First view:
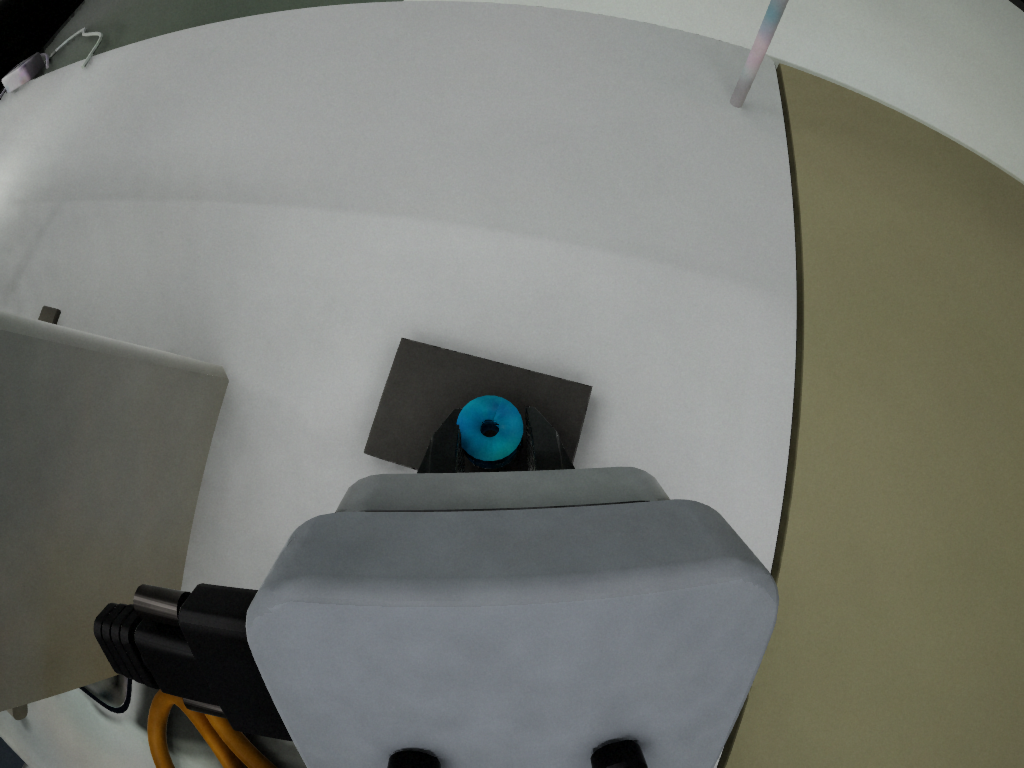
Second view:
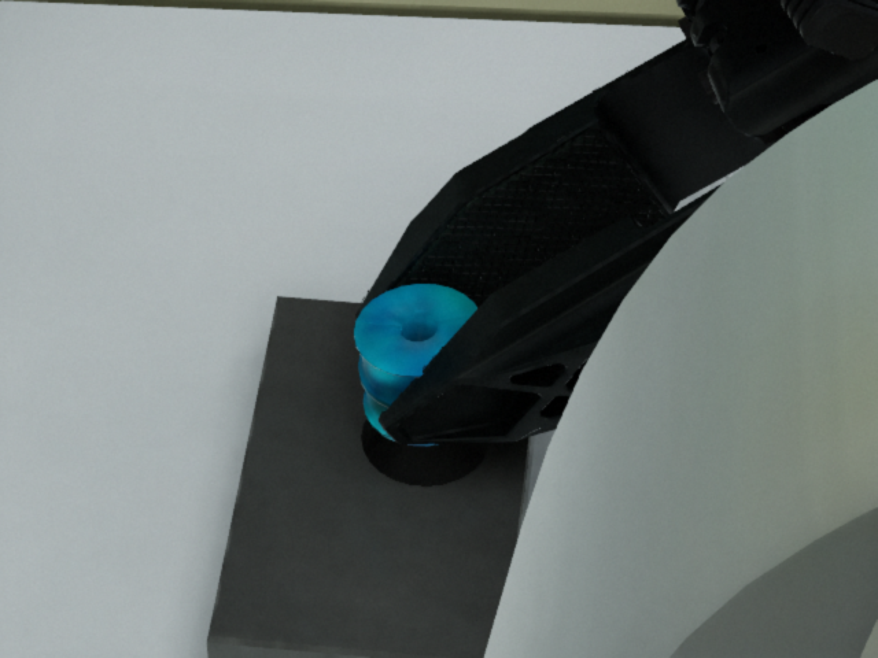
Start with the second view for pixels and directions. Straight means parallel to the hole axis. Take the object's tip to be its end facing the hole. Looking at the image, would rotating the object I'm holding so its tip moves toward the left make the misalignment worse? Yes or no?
No

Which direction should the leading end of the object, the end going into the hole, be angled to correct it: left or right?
left

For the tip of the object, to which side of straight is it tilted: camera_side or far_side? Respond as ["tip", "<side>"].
["tip", "camera_side"]

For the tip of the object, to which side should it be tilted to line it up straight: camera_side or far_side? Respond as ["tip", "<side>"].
["tip", "far_side"]
